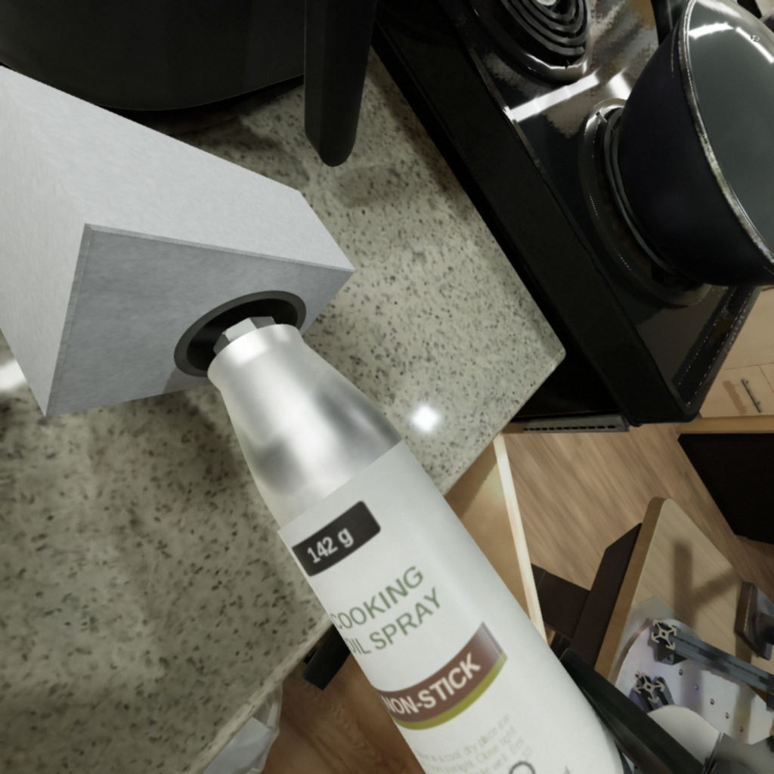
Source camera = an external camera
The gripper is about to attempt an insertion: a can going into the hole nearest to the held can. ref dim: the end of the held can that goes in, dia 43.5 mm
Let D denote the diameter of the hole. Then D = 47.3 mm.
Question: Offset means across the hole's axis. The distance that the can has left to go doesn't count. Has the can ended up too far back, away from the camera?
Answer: No
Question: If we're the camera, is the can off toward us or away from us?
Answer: toward us
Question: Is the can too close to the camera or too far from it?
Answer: Too close
